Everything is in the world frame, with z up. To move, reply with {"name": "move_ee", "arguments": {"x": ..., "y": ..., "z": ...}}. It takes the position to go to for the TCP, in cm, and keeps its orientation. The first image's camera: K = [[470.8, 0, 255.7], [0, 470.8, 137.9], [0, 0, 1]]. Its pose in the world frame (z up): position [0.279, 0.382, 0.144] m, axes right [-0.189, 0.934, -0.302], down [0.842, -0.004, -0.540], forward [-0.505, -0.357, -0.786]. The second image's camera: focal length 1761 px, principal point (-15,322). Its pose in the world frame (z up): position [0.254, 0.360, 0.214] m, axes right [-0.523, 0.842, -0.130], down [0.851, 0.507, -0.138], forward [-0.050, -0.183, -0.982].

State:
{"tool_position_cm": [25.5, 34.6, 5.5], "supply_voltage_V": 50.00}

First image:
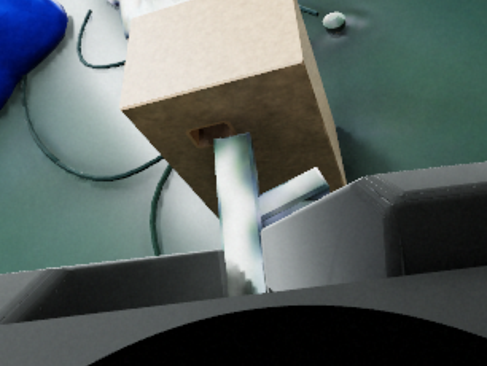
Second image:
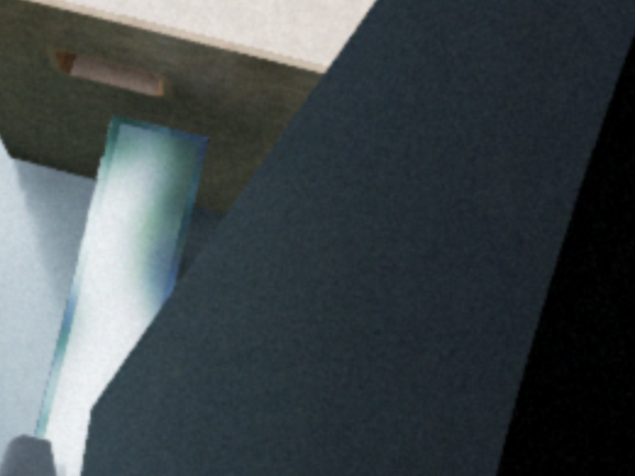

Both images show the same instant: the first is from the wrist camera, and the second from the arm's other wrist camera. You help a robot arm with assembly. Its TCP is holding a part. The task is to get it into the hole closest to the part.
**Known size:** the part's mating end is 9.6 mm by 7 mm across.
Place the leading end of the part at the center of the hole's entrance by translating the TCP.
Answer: {"name": "move_ee", "arguments": {"x": 25.3, "y": 33.9, "z": 5.4}}

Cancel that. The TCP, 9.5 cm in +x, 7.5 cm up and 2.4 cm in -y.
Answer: {"name": "move_ee", "arguments": {"x": 35.0, "y": 32.2, "z": 13.0}}
